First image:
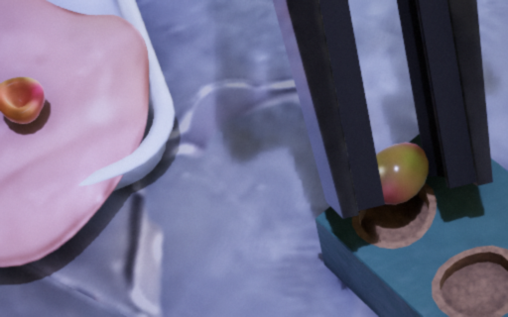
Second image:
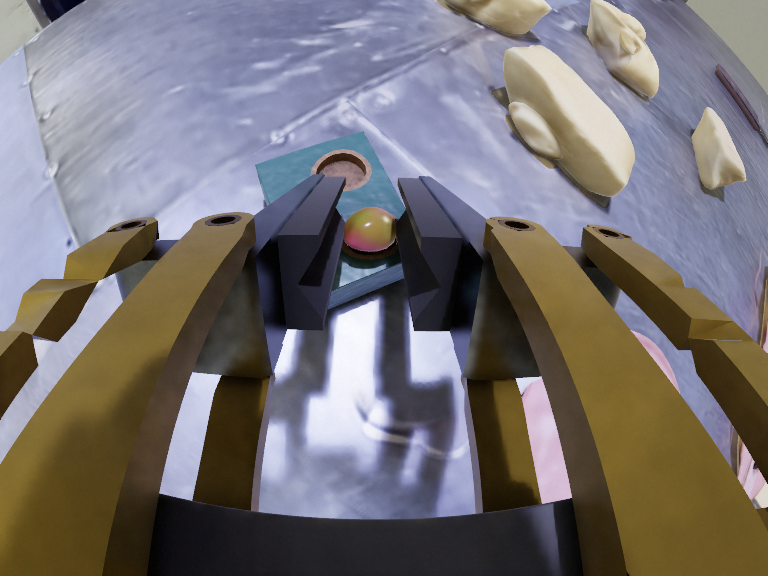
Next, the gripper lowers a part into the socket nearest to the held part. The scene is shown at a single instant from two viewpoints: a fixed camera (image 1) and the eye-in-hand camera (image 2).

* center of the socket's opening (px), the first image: (394, 211)
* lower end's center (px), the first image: (397, 176)
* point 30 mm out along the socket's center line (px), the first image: (390, 154)
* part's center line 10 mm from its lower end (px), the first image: (391, 160)
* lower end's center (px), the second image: (368, 233)
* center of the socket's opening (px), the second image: (372, 235)
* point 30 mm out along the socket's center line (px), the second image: (383, 197)
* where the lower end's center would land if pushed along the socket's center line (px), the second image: (365, 245)
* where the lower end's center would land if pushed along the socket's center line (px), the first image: (398, 196)

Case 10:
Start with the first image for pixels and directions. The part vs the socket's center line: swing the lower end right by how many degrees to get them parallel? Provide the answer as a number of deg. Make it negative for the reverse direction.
-7.6

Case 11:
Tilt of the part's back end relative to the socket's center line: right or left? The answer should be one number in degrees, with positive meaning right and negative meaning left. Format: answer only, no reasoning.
-7.6

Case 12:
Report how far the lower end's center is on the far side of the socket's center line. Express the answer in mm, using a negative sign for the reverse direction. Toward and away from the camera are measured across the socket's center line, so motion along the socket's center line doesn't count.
5.1

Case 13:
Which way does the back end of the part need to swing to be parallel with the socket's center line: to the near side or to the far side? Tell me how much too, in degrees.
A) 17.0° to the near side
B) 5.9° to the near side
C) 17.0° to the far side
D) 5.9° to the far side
D

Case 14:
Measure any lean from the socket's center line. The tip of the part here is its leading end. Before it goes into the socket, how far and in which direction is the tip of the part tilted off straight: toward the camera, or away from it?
5.9° away from the camera

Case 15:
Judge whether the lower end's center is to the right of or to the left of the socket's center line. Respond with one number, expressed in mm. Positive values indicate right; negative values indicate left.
1.4

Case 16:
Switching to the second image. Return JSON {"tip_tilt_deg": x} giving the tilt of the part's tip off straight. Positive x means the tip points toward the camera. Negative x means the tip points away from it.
{"tip_tilt_deg": 5.6}

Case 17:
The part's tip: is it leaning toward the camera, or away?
toward

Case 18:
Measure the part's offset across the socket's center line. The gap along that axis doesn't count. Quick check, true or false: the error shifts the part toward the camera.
True
